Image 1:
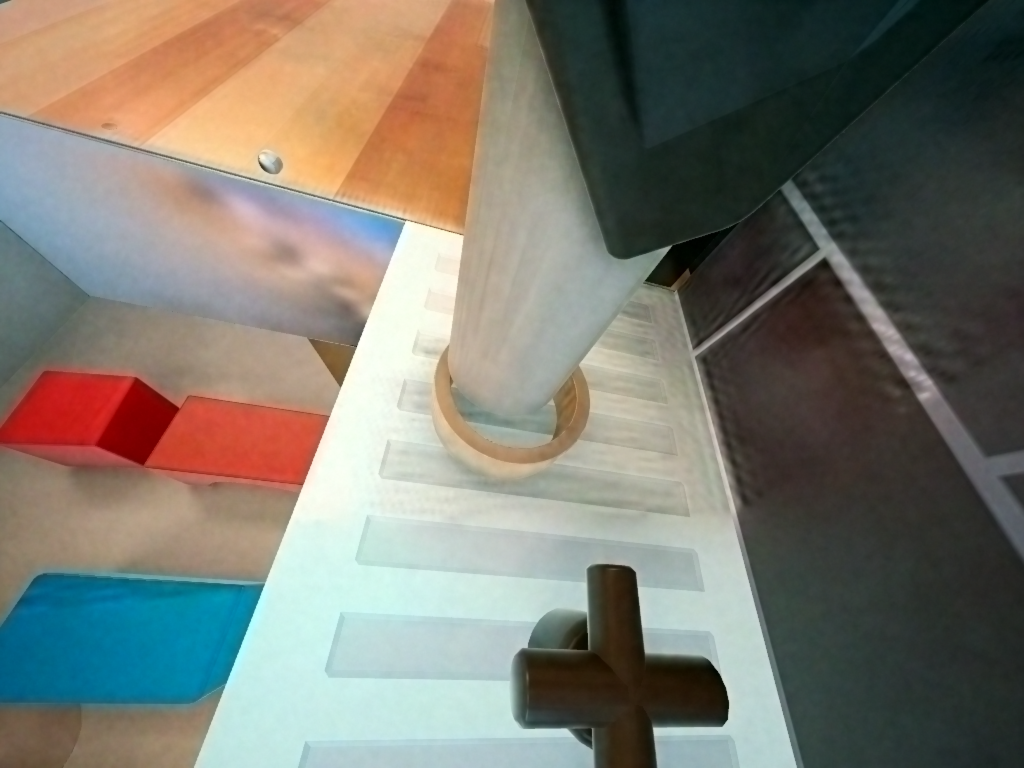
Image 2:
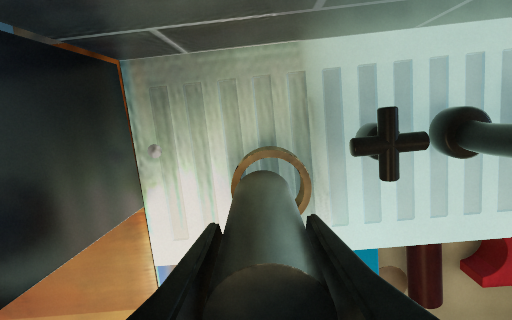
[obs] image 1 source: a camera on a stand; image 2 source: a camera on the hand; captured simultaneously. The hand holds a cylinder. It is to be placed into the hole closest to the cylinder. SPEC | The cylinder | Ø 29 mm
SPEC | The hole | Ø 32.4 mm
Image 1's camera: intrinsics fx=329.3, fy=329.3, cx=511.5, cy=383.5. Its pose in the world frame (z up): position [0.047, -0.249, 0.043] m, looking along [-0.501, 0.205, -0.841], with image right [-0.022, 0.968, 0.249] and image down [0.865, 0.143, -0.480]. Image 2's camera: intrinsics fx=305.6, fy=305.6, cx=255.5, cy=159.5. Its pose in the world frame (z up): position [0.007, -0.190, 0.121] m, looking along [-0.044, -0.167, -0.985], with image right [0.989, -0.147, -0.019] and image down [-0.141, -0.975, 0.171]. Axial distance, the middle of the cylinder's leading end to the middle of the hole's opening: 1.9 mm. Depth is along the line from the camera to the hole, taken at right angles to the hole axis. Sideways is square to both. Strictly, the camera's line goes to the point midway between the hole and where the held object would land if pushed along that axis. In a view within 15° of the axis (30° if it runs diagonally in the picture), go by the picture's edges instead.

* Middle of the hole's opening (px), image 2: [271, 189]
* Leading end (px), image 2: [262, 198]
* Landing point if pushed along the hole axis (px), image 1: [504, 367]
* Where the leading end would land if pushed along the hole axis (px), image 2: [262, 197]
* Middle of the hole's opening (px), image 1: [516, 384]
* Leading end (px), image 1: [506, 363]
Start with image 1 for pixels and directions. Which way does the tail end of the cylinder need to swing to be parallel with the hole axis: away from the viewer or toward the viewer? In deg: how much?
Away, 1°
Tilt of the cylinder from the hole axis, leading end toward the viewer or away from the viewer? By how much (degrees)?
Away, 1°
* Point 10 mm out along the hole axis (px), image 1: [527, 363]
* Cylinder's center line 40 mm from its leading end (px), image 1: [565, 222]
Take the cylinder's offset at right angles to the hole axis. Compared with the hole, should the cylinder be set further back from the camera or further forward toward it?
Further forward
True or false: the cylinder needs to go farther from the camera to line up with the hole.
False
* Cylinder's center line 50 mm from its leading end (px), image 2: [265, 244]
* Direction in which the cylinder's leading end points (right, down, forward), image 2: [0.01, -0.18, 0.98]
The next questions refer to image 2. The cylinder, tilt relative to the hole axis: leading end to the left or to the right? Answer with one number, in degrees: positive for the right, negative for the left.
-1
